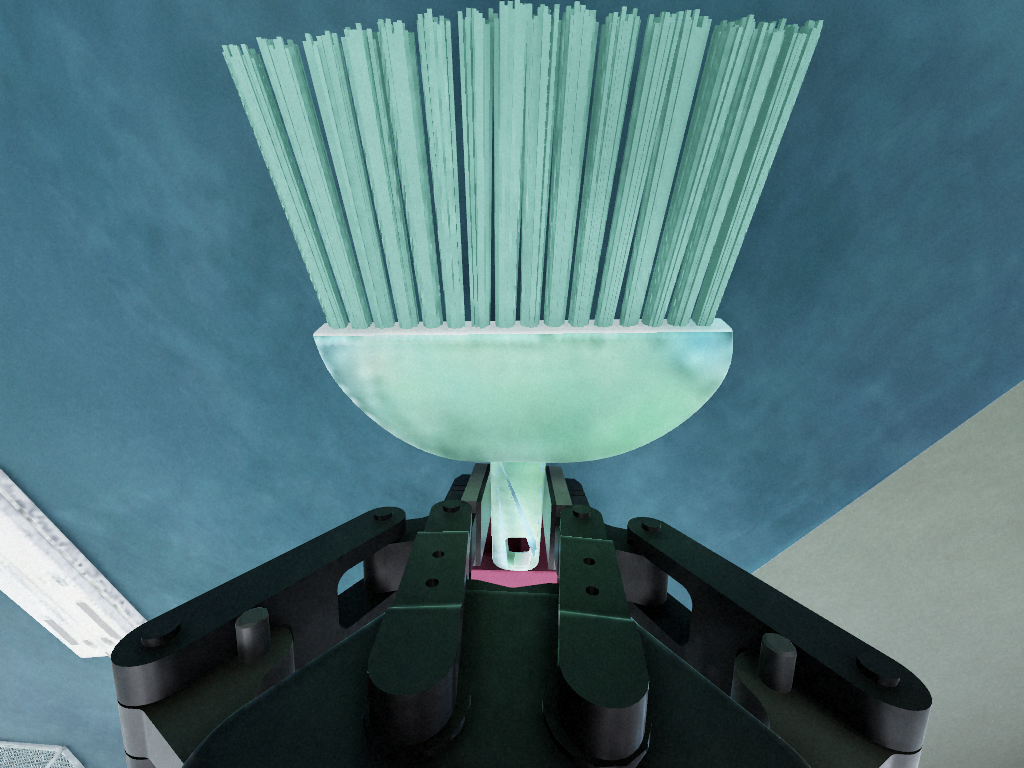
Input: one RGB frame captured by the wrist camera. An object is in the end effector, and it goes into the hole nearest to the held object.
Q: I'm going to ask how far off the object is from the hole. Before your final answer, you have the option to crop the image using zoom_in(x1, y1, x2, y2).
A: zoom_in(410, 410, 660, 660)
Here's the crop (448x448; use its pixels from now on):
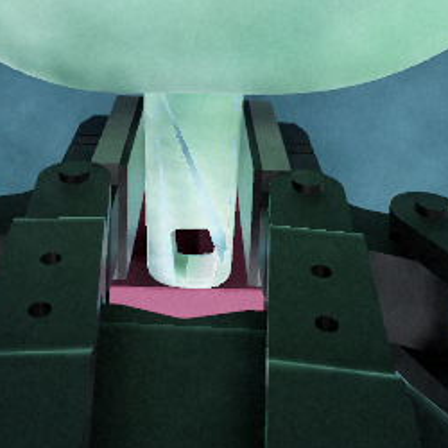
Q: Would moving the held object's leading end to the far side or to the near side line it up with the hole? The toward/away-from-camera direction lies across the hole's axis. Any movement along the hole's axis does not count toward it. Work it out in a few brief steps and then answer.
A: Leading end at [190, 274], hole at [153, 240]
Gap along the axis ≈ 1.0 mm
Pushed straight in, it lands at [190, 277]
Its miss has a component of 35.9 px to the near side
Scale that way ≈ 3.01 px/mm
Offset = 35.9 / 3.01 = 11.9 mm
Final answer: Far side
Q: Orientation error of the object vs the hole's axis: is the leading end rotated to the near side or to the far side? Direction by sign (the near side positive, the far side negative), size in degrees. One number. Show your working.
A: If it were straight, the object would be seen about 39° from end-on
It's seen about 31° from end-on
Its rear end leans 39 - 31 = 8° to the near side, so its leading end points to the far side
Final answer: -8
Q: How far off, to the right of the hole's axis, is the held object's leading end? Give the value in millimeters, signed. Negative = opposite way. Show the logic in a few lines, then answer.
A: Leading end at [190, 274], hole at [153, 240]
Gap along the axis ≈ 1.0 mm
Pushed straight in, it lands at [190, 277]
Its miss has a component of 37.6 px right
Scale that way ≈ 3.56 px/mm
Offset = 37.6 / 3.56 = 10.6 mm
Final answer: 10.6
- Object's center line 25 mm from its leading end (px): [192, 218]
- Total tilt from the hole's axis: 8 deg
